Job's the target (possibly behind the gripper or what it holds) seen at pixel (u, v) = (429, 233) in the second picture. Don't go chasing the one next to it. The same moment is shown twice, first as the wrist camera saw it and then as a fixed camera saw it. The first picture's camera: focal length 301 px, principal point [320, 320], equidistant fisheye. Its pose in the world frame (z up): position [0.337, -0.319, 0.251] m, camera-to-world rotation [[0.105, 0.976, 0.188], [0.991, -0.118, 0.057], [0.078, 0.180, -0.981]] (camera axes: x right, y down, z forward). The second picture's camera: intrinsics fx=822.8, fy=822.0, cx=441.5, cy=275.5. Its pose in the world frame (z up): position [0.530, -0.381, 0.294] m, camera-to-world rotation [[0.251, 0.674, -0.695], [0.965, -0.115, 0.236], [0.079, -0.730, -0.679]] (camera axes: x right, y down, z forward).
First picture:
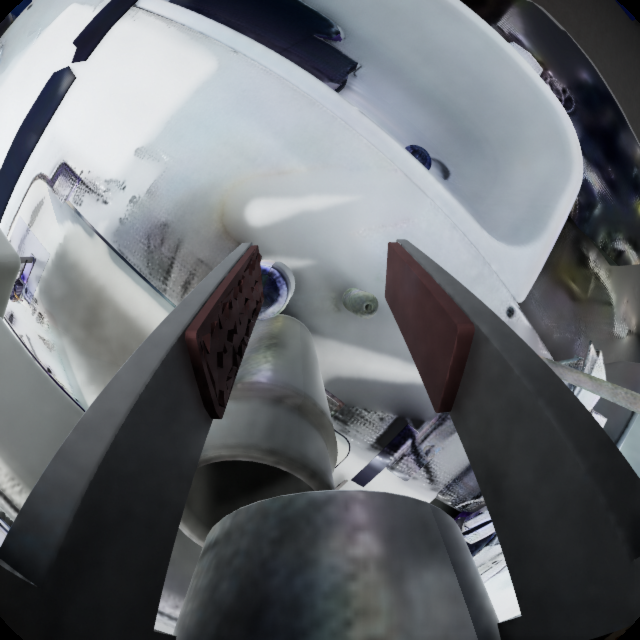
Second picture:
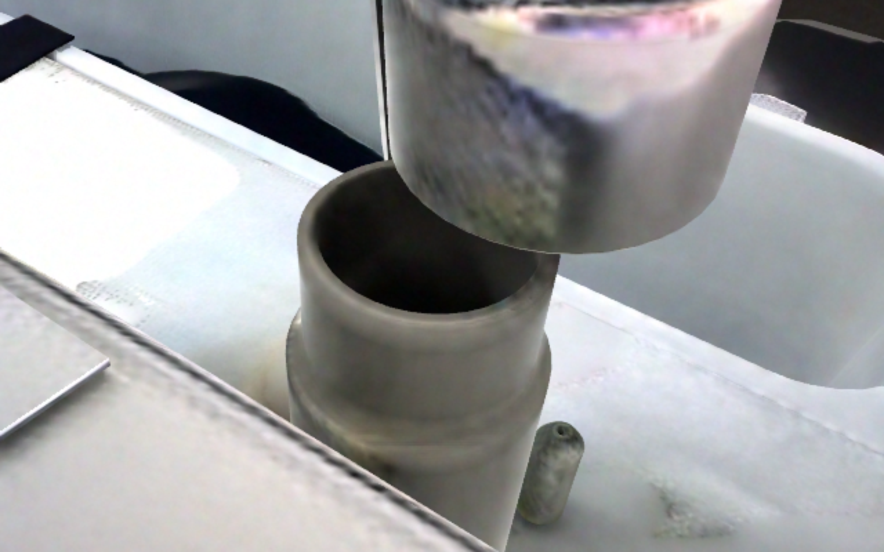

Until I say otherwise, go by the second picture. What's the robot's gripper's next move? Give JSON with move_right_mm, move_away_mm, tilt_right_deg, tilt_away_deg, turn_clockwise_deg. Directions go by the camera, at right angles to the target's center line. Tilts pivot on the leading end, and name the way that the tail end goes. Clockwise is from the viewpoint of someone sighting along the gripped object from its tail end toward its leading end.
{"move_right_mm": -21.8, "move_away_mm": -7.6, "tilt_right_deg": 4, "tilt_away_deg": 4, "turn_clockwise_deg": 0}

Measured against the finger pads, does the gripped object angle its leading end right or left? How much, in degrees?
0 deg
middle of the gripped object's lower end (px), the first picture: [334, 570]
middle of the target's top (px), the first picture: [249, 517]
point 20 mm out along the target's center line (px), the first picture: [242, 570]
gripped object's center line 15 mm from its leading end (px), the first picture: [336, 622]
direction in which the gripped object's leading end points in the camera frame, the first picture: [0.00, -0.22, 0.97]
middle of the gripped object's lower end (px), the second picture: [554, 140]
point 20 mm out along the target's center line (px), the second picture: [437, 152]
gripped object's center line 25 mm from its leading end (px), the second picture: [570, 21]
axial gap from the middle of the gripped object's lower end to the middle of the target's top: 21 mm
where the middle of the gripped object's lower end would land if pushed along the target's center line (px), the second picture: [537, 225]
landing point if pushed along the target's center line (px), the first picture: [326, 514]
